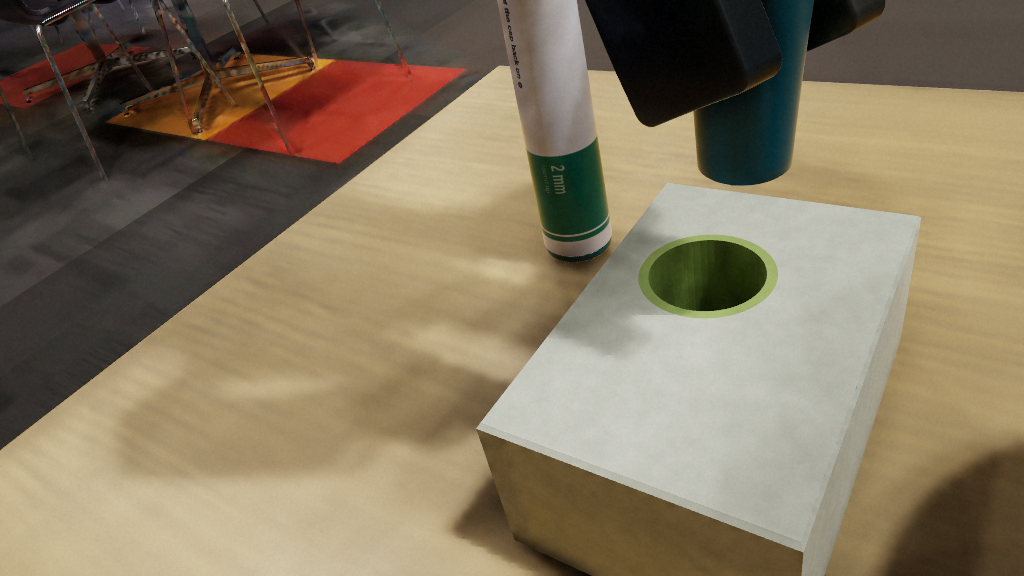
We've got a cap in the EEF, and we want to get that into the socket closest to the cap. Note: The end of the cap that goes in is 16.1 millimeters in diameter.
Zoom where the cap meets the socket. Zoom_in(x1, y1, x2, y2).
zoom_in(470, 0, 940, 470)
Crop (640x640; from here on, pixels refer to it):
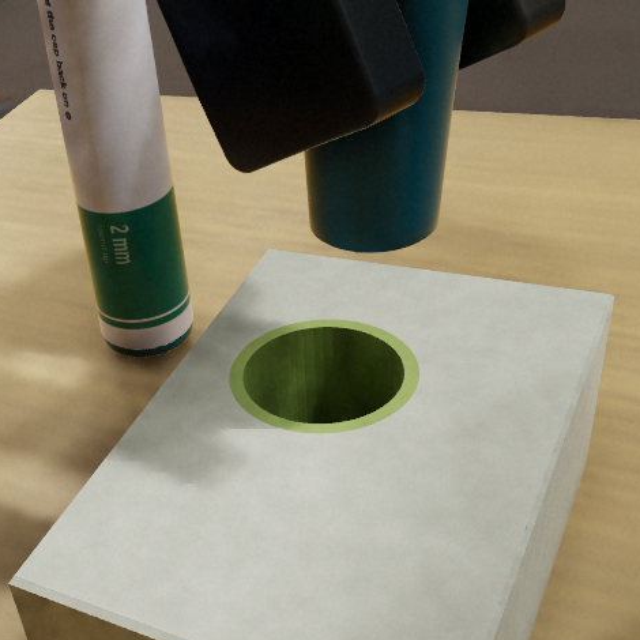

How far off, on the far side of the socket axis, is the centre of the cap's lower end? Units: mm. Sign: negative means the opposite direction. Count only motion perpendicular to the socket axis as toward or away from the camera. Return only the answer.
-5.1

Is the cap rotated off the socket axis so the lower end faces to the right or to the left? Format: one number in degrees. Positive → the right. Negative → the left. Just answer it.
-1
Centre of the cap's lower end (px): (373, 222)
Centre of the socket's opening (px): (321, 372)
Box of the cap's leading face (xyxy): [309, 192, 438, 255]
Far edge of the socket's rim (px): (322, 326)
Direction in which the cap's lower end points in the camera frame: [0.18, 0.77, 0.61]
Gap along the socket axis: 25.3 mm
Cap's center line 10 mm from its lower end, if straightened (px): (372, 140)
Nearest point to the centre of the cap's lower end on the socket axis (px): (314, 204)
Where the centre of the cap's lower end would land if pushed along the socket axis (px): (373, 395)
